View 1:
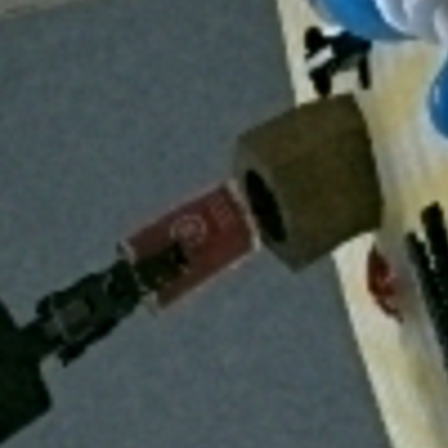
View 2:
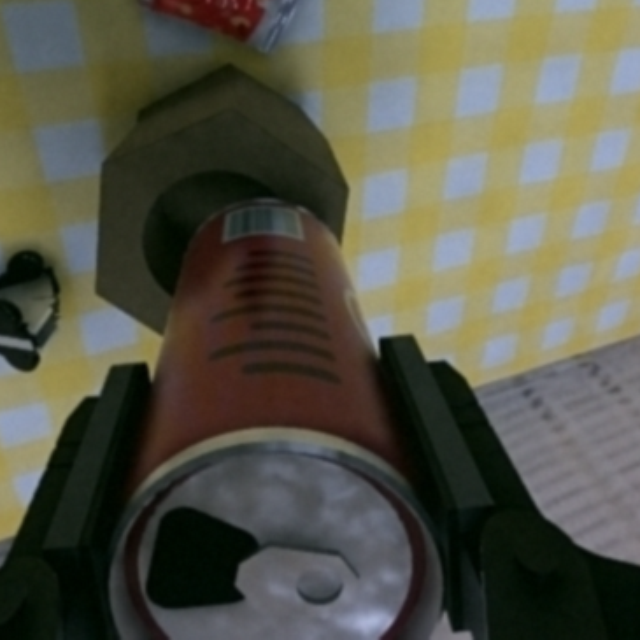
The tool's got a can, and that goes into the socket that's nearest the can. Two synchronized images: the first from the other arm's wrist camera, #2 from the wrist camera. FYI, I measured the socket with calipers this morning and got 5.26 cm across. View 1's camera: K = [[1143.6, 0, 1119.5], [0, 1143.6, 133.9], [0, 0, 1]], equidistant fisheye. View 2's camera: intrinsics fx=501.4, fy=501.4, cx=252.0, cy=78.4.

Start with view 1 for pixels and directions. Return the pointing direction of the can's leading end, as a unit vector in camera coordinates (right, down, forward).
[0.39, -0.41, 0.82]
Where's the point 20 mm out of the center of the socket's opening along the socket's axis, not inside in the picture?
(240, 220)
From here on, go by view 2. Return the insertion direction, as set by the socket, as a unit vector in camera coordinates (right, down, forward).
[0.01, -0.18, 0.98]
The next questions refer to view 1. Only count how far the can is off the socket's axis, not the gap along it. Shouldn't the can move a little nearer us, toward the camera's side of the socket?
Yes
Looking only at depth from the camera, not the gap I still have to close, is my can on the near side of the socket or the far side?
It's on the far side.
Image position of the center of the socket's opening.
(264, 206)
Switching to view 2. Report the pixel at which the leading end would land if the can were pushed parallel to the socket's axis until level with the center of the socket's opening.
(263, 248)
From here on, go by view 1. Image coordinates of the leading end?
(239, 216)
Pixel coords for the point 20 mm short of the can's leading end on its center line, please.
(215, 230)
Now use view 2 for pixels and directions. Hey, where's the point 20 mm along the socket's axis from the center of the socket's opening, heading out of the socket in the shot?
(213, 277)
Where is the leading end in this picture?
(263, 271)
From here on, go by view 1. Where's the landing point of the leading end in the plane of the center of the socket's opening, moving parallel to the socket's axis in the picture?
(257, 206)
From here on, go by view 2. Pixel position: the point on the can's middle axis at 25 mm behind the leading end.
(265, 323)
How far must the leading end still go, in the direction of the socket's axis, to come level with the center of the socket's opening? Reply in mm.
14.3 mm
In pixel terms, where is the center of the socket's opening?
(219, 243)
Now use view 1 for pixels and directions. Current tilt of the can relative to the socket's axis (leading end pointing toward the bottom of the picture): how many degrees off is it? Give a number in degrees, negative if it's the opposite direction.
-1
